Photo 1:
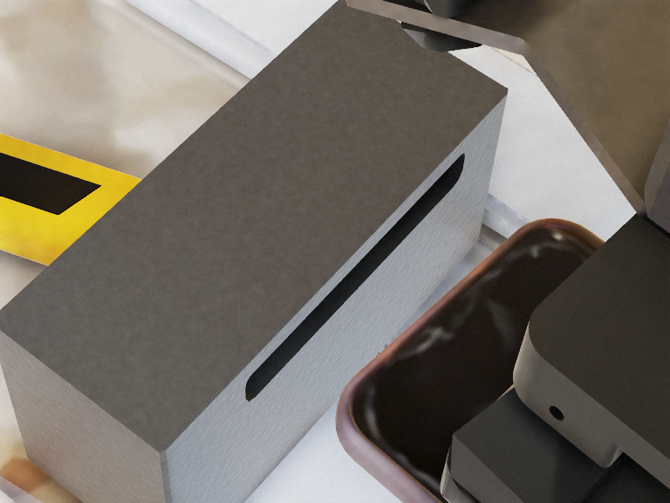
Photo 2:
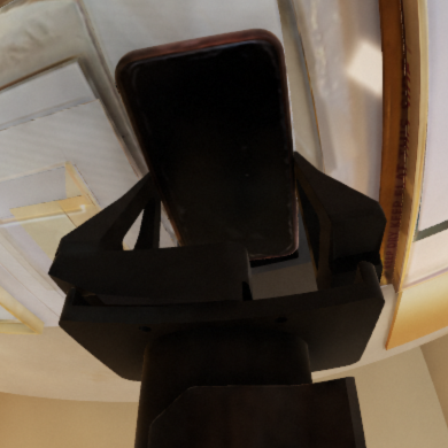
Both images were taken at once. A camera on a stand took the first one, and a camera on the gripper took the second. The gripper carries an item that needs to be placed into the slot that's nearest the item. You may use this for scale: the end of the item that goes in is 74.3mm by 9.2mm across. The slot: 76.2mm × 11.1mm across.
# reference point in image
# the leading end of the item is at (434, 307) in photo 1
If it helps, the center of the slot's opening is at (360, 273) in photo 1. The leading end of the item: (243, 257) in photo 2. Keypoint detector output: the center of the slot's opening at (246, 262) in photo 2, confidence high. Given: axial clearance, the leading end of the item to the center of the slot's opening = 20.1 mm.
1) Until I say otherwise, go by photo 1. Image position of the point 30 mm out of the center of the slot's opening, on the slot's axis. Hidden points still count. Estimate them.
(473, 350)
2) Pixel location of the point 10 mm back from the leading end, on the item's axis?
(472, 337)
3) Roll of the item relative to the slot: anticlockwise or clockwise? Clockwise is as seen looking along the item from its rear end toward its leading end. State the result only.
clockwise
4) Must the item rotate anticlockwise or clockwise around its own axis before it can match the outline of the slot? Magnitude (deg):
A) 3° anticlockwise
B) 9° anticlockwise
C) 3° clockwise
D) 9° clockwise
A
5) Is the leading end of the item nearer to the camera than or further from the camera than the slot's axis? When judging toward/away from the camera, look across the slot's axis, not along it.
nearer
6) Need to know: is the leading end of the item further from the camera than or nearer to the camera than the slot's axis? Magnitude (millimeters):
8.3 mm nearer
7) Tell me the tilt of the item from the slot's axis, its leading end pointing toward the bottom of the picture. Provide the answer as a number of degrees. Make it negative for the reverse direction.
-4
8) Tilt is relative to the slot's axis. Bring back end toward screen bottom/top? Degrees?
Toward screen top, 4°
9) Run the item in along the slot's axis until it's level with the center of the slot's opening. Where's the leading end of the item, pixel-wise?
(357, 255)
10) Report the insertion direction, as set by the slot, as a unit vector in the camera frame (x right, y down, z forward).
[-0.78, -0.53, 0.32]
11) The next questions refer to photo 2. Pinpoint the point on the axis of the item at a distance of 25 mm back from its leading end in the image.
(237, 234)
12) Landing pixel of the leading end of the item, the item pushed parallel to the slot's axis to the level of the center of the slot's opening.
(249, 272)
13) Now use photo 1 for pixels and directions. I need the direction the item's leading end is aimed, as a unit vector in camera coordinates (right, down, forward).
[-0.73, -0.59, 0.35]
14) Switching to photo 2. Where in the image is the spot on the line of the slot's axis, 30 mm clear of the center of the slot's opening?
(236, 238)
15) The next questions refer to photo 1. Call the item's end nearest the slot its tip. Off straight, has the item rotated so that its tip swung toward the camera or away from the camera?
Away from the camera
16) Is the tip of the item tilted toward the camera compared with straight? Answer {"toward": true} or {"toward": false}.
{"toward": false}
